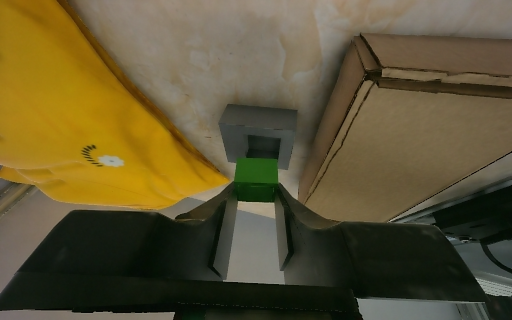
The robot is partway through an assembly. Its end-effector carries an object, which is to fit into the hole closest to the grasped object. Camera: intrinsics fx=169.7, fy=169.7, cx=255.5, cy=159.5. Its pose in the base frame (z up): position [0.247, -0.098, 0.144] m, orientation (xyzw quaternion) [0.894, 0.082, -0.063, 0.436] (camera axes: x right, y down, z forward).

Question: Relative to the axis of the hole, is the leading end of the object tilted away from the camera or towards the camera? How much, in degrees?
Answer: 1.2 deg away
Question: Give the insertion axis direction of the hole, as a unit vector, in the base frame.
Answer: [0.00, 0.00, -1.00]
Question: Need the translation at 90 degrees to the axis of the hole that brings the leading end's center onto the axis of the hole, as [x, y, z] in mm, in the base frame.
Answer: [0.1, -2.6, 0.0]
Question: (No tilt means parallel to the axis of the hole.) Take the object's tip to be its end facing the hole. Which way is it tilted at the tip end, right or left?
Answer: left
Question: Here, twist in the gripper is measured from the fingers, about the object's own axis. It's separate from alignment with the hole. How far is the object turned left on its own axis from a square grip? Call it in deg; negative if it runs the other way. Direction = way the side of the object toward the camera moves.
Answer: -1.5
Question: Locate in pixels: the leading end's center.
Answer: (256, 169)
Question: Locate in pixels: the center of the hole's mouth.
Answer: (261, 149)
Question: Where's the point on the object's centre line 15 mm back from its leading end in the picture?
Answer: (256, 185)
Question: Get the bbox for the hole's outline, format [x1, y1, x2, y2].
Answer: [243, 134, 280, 162]
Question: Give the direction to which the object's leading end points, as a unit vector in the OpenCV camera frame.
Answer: [0.04, -0.78, 0.62]
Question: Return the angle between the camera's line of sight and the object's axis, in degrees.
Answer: 54.7
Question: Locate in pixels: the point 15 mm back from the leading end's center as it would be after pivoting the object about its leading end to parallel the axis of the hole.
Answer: (253, 184)
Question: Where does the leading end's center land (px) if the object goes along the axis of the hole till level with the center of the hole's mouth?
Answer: (261, 147)
